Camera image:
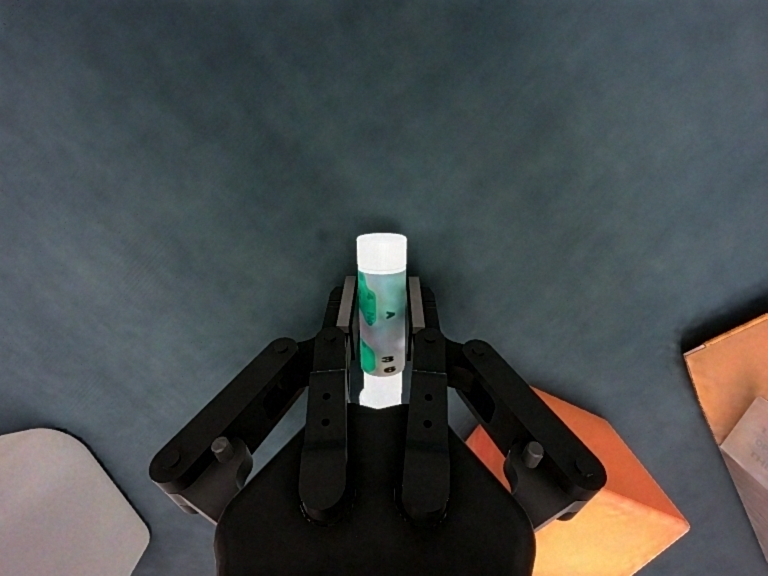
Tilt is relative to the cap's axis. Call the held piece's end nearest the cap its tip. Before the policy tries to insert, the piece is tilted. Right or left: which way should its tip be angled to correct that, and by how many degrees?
Right, 1.6 degrees
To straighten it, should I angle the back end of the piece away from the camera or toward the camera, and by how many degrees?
Toward the camera, 3.7 degrees
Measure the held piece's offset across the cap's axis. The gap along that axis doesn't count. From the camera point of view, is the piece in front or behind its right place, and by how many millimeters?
In front, 5 mm
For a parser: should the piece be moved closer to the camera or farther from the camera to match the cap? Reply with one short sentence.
It should be moved farther from the camera.
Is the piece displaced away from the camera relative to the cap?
No
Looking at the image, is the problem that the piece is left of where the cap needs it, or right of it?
It's right of it.
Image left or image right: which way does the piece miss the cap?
Image right
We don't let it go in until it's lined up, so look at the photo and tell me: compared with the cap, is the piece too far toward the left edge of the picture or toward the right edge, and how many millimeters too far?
Toward the right edge, 2 mm
